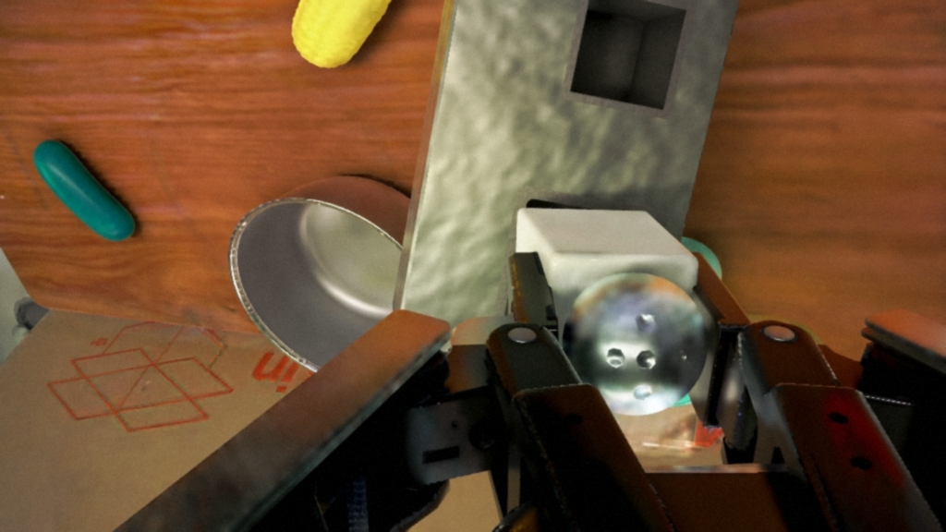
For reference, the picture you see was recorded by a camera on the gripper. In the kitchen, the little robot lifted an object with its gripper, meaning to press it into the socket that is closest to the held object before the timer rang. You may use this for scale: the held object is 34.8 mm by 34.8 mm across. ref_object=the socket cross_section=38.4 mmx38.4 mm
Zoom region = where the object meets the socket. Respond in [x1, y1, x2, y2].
[480, 20, 850, 390]
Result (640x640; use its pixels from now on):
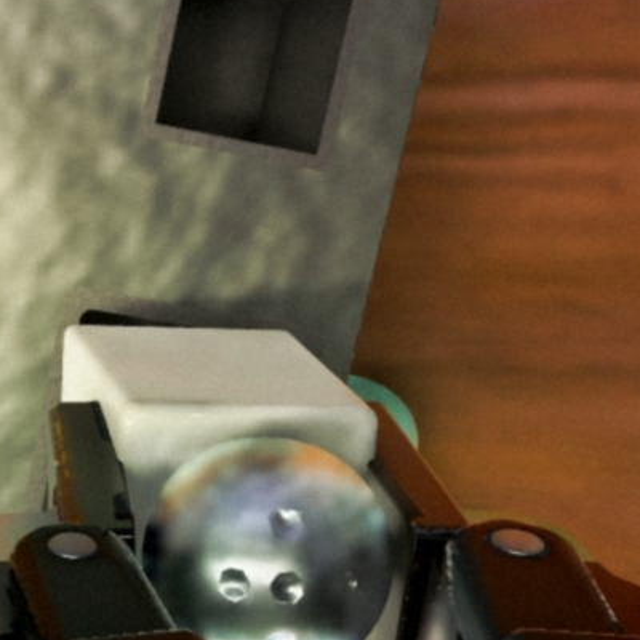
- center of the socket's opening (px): x=170, y=440
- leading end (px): x=172, y=439
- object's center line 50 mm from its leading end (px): x=233, y=517
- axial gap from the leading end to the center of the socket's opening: 15.6 mm
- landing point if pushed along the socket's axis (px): x=148, y=417

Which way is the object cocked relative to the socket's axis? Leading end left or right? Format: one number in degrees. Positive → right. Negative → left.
+6.1

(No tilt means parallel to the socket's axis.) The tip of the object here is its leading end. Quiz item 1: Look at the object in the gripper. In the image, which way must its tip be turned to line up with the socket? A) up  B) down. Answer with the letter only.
A

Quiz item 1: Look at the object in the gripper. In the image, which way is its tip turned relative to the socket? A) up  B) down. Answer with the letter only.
B

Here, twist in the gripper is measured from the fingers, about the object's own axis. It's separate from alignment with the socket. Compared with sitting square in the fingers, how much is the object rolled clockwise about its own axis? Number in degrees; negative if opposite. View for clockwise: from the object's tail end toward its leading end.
+1.7

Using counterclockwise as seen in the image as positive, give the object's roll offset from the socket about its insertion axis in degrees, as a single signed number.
9.0

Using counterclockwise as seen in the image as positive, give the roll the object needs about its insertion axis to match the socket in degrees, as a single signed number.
-9.0

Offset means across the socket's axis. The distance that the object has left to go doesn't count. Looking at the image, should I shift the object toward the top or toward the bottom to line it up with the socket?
Shift it toward the bottom of the image.

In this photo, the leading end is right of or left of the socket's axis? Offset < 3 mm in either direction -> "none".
left

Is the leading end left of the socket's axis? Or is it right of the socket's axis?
left
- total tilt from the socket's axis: 6.6 degrees
